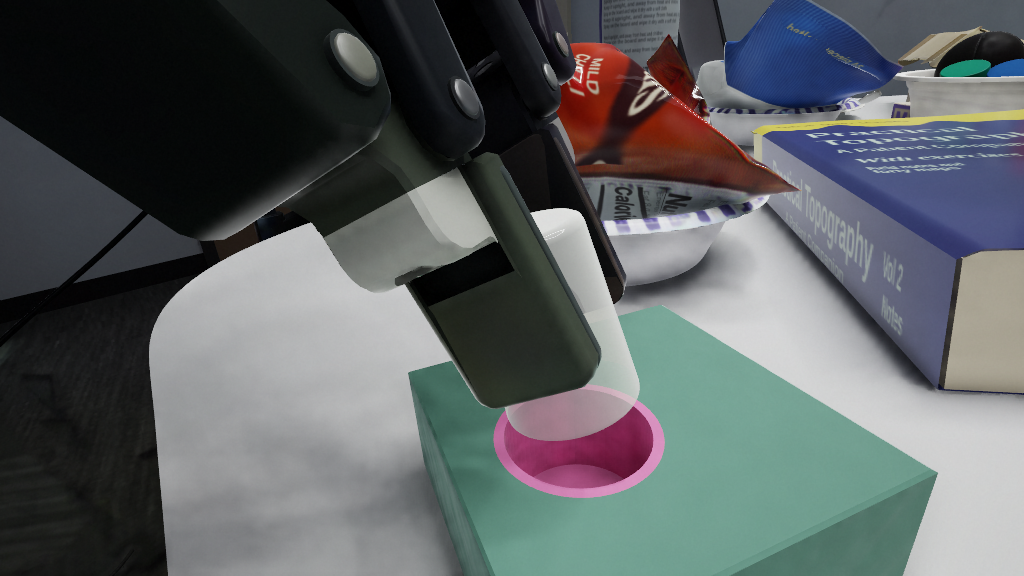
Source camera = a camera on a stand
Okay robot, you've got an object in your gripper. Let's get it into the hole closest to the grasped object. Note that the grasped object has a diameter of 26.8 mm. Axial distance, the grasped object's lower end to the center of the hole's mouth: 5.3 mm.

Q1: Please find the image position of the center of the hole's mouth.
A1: (577, 432)
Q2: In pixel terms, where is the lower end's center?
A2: (572, 396)
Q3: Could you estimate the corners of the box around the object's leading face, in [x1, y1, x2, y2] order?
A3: [507, 359, 640, 441]
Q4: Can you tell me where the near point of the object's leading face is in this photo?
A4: (572, 439)
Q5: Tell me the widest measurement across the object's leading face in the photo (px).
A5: 136
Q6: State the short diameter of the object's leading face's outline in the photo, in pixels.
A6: 75
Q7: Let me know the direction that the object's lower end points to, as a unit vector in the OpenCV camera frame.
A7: [0.29, 0.90, 0.33]
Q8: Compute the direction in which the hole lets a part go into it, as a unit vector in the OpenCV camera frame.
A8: [0.07, 0.91, 0.40]
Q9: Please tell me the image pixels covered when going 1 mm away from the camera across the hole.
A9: 3.4
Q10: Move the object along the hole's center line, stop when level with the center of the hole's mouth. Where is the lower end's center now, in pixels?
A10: (572, 418)
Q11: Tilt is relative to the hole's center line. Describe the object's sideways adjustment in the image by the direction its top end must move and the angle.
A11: Right, 13°
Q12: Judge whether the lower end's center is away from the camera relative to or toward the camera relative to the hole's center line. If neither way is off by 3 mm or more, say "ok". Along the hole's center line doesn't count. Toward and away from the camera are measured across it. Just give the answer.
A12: away
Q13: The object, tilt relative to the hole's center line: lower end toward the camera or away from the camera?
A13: toward
